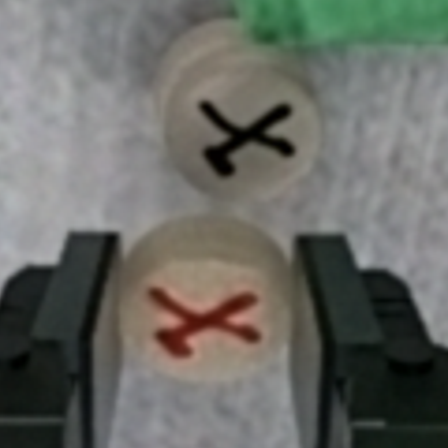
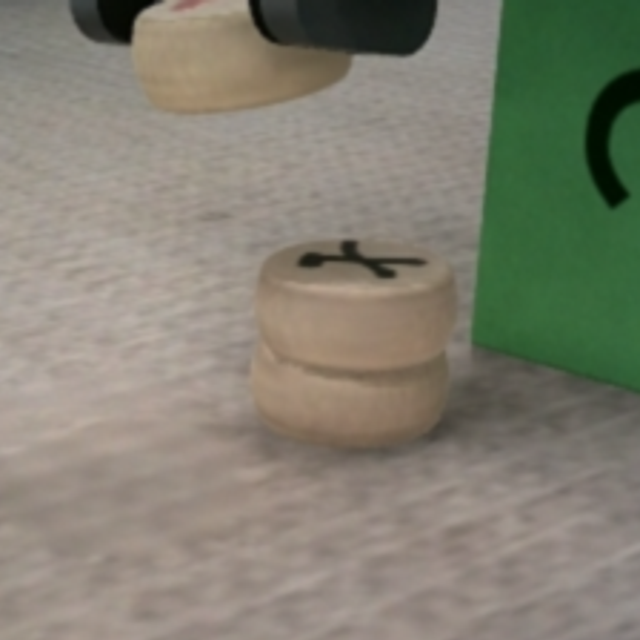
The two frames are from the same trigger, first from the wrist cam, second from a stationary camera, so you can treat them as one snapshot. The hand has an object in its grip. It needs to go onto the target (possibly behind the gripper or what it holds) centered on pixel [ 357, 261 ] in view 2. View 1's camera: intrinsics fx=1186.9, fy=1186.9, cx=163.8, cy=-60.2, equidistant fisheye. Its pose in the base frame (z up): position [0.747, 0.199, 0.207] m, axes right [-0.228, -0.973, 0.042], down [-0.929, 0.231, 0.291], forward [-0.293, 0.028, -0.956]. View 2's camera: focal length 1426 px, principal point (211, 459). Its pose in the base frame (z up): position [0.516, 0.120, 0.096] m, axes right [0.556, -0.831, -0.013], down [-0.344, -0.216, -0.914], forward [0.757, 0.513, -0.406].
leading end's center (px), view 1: (206, 275)
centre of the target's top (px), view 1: (247, 140)
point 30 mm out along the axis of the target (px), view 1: (271, 244)
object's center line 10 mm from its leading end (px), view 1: (205, 324)
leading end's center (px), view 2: (250, 89)
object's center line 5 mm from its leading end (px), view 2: (243, 44)
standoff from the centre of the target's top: 20.8 mm
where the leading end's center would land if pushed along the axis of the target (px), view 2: (250, 267)
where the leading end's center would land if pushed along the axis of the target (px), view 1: (196, 202)
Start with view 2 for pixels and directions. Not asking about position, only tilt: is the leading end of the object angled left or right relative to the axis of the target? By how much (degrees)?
right, 9°
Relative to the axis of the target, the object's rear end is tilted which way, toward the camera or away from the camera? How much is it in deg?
toward, 2°
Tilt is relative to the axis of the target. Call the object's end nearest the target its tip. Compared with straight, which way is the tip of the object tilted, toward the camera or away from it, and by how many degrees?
Away from the camera, 2°
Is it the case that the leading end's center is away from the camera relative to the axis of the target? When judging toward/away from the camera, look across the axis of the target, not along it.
no
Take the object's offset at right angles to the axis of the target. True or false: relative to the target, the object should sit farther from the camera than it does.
True
